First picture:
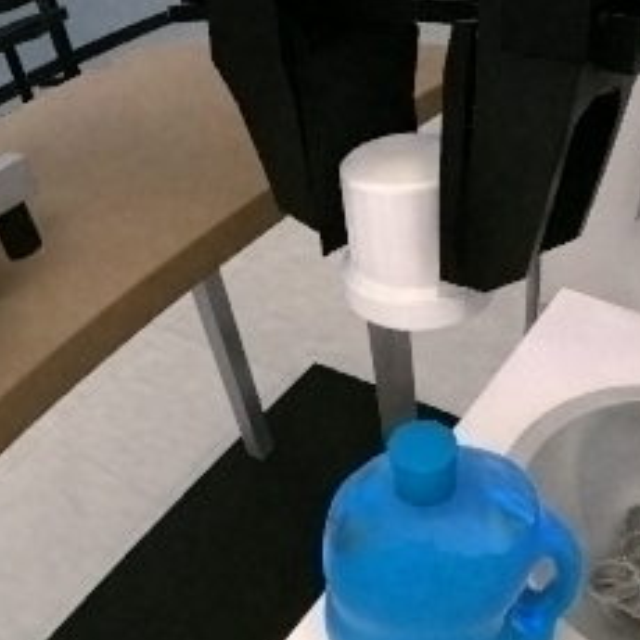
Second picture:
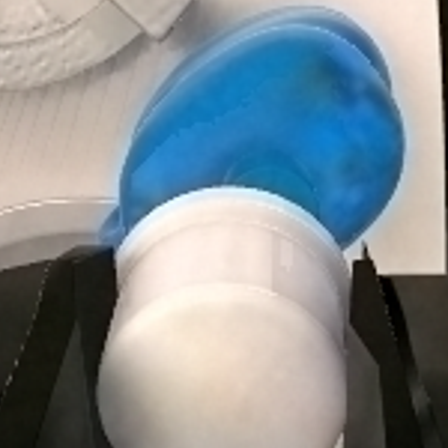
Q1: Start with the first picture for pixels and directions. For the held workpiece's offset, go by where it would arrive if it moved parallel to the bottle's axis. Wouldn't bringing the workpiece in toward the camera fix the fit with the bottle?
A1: No
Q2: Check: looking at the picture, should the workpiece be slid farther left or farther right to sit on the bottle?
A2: Farther left
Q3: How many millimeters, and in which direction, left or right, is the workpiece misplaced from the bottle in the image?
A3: 2.1 mm, right
